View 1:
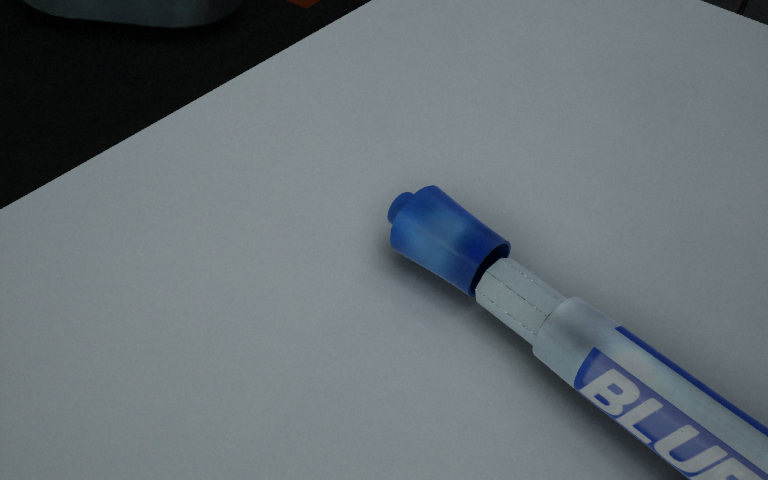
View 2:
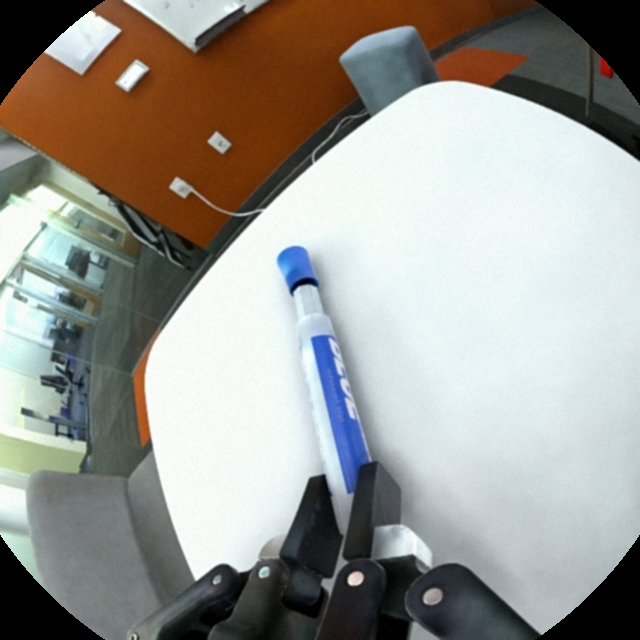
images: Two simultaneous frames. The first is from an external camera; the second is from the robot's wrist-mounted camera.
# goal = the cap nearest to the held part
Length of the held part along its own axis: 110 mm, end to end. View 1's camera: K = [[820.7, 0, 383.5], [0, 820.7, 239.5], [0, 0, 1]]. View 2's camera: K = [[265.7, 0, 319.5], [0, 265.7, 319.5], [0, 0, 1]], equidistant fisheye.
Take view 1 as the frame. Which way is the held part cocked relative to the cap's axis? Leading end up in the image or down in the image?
Up
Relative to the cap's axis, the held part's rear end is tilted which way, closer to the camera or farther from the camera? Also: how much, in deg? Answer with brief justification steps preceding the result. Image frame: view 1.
If it were straight, the held part would be seen about 71° from end-on
It's seen about 65° from end-on
Its rear end leans 71 - 65 = 6° closer to the camera, so its leading end points farther from the camera
So: Closer, 6°
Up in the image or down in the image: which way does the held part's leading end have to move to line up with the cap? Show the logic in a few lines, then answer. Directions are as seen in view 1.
Leading end at (493, 279), cap at (489, 269)
Gap along the axis ≈ 2.1 mm
Pushed straight in, it lands at (486, 274)
Its miss has a component of 6.3 px down in the image
Scale that way ≈ 4.27 px/mm
Offset = 6.3 / 4.27 = 1.5 mm
So: Up
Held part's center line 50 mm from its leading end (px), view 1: (676, 416)
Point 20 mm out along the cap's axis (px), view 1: (559, 317)
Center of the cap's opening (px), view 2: (304, 288)
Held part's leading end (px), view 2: (305, 292)
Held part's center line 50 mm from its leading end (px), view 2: (327, 384)
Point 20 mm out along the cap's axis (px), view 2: (316, 318)
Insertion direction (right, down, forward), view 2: [-0.31, -0.79, 0.53]
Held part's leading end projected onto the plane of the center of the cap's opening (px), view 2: (304, 289)
